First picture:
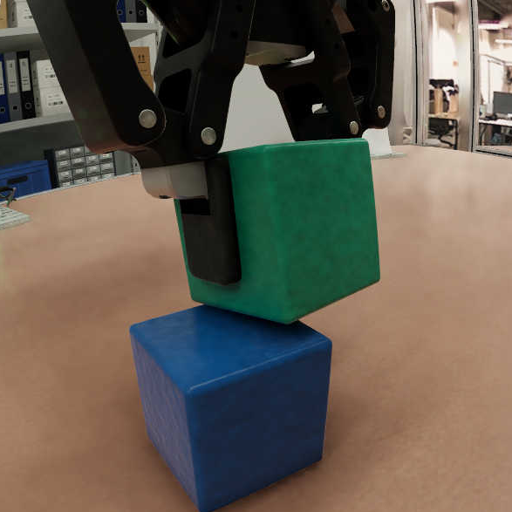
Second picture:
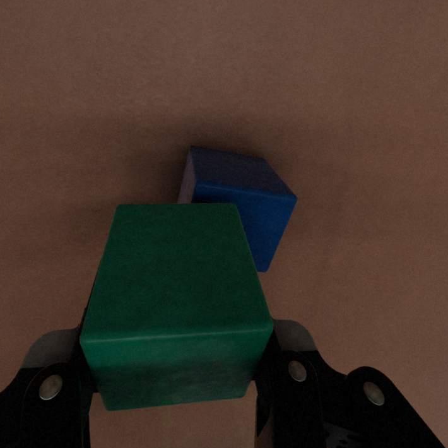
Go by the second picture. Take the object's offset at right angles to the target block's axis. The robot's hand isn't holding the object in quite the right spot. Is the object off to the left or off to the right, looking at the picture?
It's off to the left.
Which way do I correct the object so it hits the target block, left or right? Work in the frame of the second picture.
right
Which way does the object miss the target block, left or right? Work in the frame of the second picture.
left
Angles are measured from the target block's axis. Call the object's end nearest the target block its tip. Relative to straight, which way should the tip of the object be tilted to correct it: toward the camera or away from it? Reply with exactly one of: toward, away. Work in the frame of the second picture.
away
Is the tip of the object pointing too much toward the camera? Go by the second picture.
Yes
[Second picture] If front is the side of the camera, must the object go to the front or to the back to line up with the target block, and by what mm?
To the back, 4.8 mm.
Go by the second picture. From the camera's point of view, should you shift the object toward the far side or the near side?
The far side
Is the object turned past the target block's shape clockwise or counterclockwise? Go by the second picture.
counterclockwise
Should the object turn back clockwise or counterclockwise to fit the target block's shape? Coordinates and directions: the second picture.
clockwise
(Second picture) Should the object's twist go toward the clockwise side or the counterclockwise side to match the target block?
clockwise
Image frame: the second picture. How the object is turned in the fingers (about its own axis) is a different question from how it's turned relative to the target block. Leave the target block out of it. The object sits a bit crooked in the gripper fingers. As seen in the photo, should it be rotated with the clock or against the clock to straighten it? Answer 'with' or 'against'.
with
